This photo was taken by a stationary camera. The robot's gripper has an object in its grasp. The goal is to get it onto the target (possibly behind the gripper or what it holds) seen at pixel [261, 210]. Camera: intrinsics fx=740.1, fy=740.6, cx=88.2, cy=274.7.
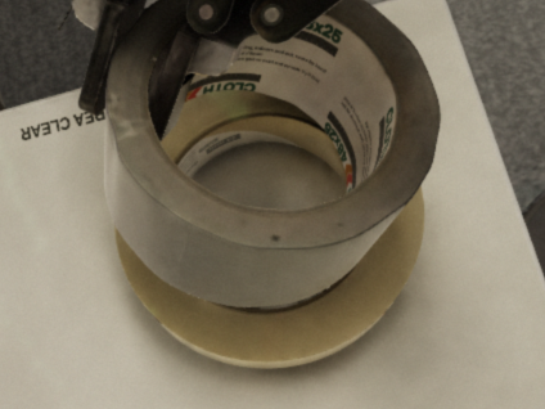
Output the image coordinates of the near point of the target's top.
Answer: [275, 362]
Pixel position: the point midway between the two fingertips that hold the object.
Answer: [128, 117]
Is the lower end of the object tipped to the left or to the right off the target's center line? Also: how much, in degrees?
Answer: 13° left
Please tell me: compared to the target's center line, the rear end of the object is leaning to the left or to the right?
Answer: right
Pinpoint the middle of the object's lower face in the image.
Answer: [242, 178]
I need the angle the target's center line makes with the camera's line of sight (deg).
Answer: 18
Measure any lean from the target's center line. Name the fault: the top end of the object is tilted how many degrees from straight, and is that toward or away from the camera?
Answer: 8 degrees away from the camera
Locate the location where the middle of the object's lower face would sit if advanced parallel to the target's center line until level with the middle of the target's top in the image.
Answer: [244, 192]
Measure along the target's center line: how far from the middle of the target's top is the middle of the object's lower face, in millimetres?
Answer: 16.2 mm
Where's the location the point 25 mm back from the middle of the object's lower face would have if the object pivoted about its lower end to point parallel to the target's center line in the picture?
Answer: [239, 152]
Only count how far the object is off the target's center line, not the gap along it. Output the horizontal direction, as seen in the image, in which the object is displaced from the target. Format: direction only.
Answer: left
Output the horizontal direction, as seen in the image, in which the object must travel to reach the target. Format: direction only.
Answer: right
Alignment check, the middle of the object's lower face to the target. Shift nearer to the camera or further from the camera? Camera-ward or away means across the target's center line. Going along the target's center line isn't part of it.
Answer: nearer
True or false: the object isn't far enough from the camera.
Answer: False
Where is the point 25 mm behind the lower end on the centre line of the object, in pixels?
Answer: [255, 141]
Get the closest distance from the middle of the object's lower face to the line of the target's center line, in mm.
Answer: 9.8
